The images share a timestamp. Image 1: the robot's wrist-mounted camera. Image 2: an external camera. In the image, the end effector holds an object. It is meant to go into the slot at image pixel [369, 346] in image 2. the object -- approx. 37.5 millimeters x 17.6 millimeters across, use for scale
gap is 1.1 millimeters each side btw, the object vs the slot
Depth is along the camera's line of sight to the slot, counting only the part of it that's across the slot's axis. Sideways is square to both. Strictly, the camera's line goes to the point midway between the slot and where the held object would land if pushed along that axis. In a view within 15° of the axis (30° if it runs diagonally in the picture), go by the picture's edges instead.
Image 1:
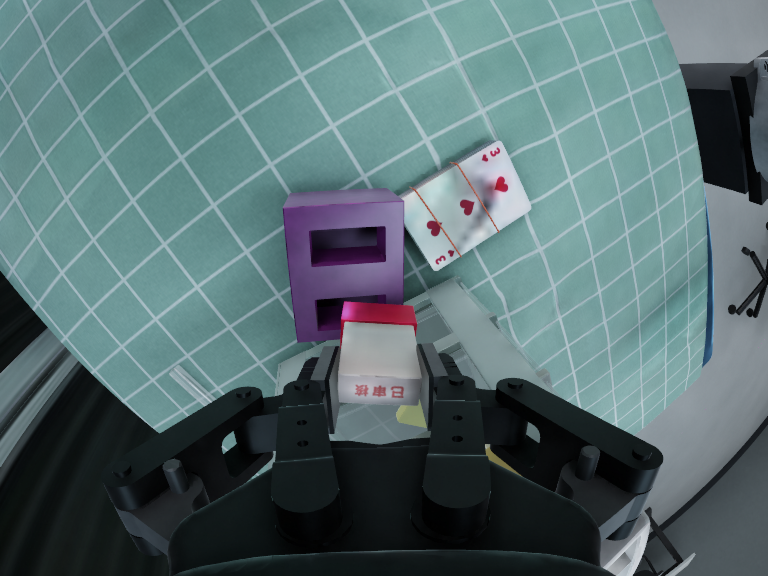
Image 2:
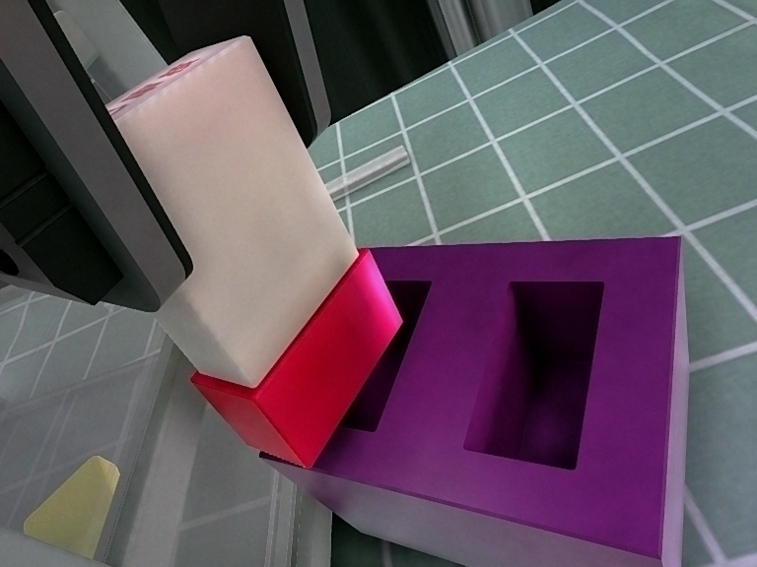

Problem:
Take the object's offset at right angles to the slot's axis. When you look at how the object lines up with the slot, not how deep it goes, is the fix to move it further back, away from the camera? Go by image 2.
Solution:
Yes
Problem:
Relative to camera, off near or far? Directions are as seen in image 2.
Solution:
Near
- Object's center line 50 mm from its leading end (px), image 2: [197, 176]
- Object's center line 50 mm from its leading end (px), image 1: [378, 371]
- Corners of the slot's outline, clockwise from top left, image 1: [314, 299], [386, 294], [386, 325], [317, 331]
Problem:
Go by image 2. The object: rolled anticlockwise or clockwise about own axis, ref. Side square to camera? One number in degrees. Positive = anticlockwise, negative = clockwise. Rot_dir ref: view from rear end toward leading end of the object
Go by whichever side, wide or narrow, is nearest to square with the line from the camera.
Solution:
+32
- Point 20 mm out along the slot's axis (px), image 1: [354, 330]
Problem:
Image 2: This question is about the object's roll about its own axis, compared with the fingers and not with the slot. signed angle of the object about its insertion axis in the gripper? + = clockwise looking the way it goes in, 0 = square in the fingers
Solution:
+6°
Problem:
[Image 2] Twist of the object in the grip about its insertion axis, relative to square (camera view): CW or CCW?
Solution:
CW
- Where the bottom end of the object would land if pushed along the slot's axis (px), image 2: [346, 399]
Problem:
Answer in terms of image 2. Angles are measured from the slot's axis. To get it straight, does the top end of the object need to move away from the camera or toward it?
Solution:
Toward
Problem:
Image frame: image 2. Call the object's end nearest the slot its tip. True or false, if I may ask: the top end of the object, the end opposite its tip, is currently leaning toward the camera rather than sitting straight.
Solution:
False
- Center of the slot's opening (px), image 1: [351, 313]
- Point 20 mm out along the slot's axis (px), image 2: [328, 293]
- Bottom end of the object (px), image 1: [377, 317]
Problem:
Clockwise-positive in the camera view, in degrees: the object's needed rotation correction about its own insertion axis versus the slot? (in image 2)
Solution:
-5°
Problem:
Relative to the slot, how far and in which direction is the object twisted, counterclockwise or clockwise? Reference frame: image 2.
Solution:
It's twisted 5° clockwise.
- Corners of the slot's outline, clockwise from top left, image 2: [364, 280], [432, 280], [375, 432], [300, 418]
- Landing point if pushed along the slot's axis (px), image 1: [375, 311]
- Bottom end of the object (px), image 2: [329, 380]
